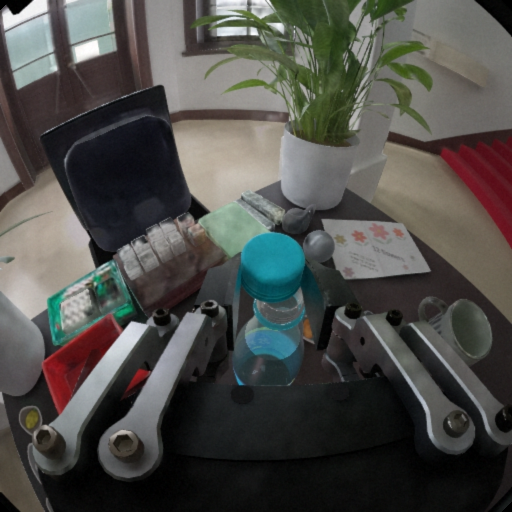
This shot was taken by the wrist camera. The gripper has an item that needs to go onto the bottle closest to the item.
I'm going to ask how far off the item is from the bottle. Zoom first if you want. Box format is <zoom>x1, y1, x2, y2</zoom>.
<zoom>200, 200, 340, 340</zoom>
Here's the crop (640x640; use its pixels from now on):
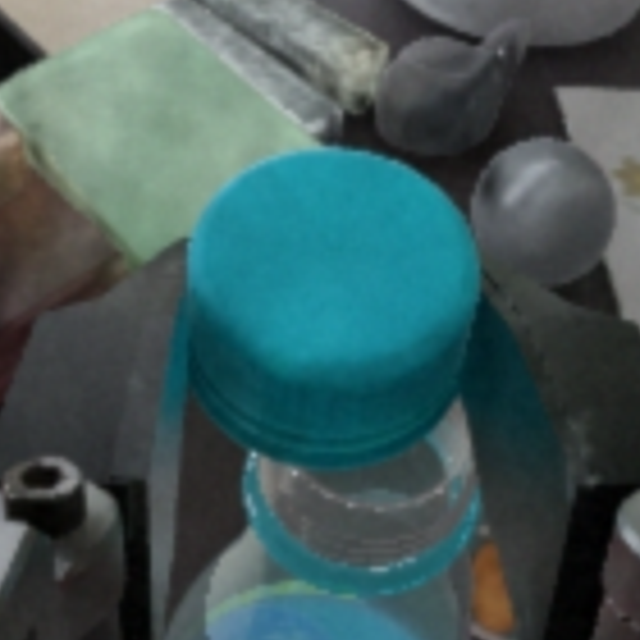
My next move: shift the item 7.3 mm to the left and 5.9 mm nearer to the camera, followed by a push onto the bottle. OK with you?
Not yet. That move goes the wrong way. Tilt the item's tail end 3° further from the camera, pivoting on its leading end. Shift the item 7.3 mm to the right and 5.9 mm nearer to the camera. Then slide it straight on.
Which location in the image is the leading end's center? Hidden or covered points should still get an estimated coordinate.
(324, 342)
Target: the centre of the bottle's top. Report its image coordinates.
(376, 421)
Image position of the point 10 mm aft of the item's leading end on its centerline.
(331, 292)
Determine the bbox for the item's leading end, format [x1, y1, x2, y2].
[180, 228, 465, 472]
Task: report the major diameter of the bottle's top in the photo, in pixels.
212
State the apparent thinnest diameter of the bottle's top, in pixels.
180
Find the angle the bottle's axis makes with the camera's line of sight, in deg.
32
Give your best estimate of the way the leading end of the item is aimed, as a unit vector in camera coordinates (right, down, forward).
[-0.02, 0.59, 0.81]
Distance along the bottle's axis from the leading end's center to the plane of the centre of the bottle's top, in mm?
5.2 mm
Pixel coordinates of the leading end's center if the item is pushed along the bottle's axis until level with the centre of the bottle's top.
(321, 368)
